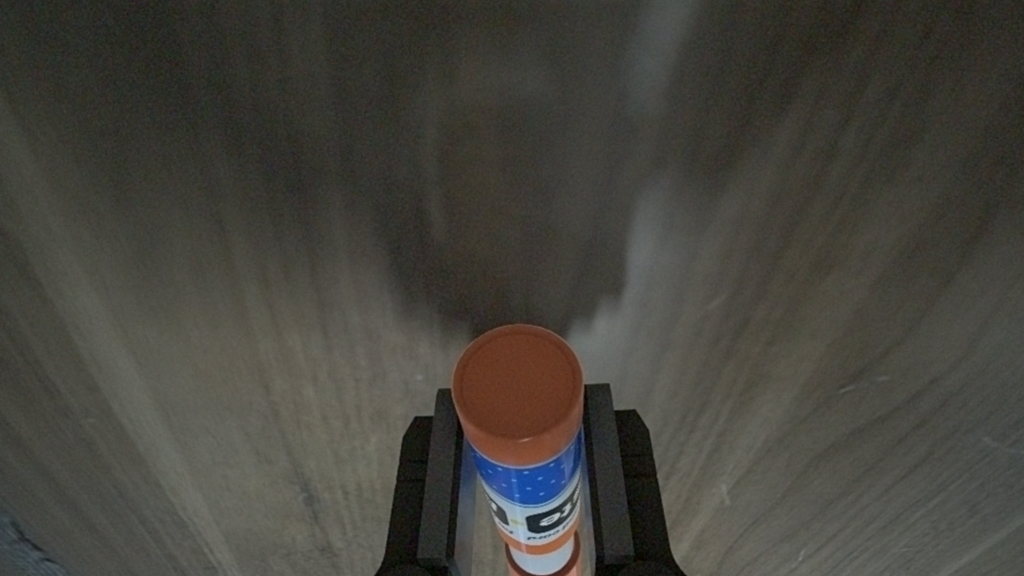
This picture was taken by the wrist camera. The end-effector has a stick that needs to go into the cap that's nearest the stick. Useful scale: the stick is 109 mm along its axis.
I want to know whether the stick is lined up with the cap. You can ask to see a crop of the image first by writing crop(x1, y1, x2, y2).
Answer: crop(410, 296, 690, 576)
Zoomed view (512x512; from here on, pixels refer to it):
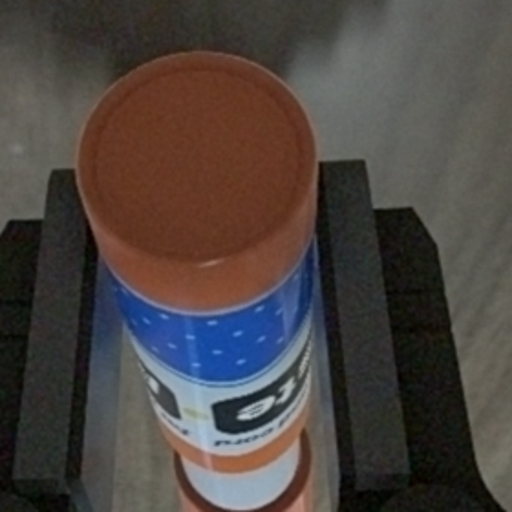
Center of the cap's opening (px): x=242, y=454
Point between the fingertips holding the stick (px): x=212, y=252
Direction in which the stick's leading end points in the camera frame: [0.08, 0.59, 0.80]
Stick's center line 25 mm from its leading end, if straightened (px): x=232, y=378
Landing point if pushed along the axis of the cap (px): x=241, y=463
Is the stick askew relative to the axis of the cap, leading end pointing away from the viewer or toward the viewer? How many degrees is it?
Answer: 10° away
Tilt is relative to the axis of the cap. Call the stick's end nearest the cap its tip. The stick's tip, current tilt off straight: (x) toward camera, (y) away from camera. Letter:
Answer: y
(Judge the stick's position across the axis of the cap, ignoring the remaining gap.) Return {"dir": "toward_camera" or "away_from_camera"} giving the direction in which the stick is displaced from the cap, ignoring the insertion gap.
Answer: {"dir": "toward_camera"}
